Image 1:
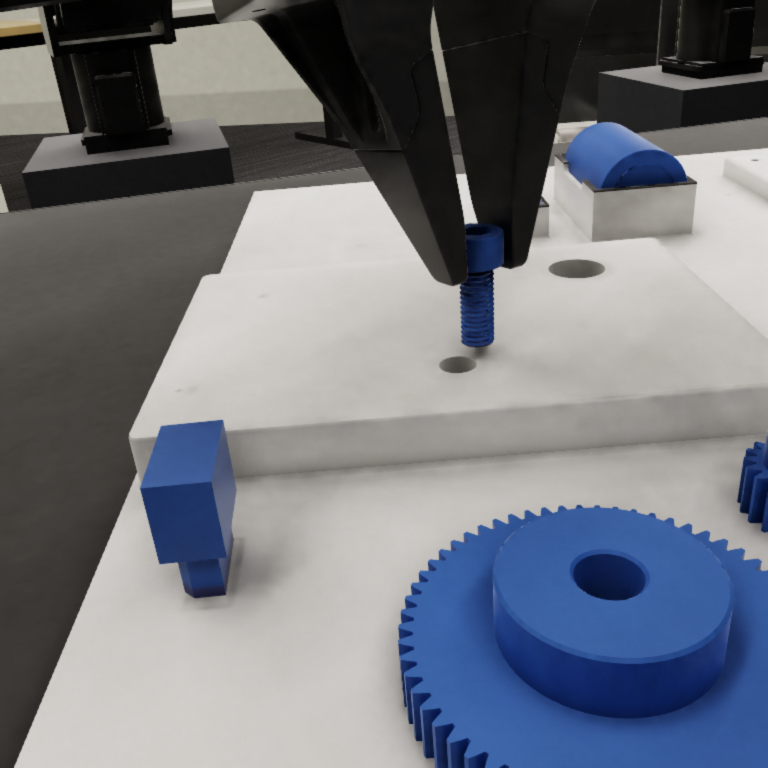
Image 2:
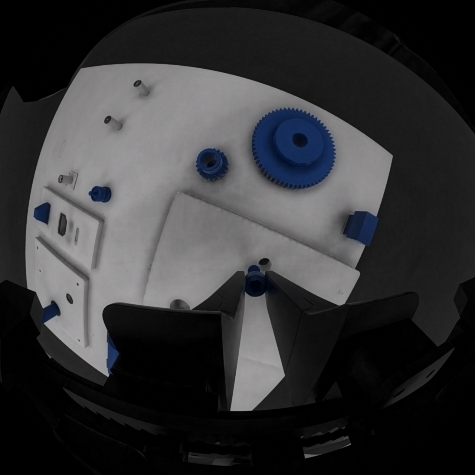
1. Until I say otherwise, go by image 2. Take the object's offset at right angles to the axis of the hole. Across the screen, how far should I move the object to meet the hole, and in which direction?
8 mm to the right
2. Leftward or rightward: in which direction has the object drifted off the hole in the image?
Leftward
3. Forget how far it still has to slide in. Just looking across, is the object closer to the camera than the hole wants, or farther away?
farther away
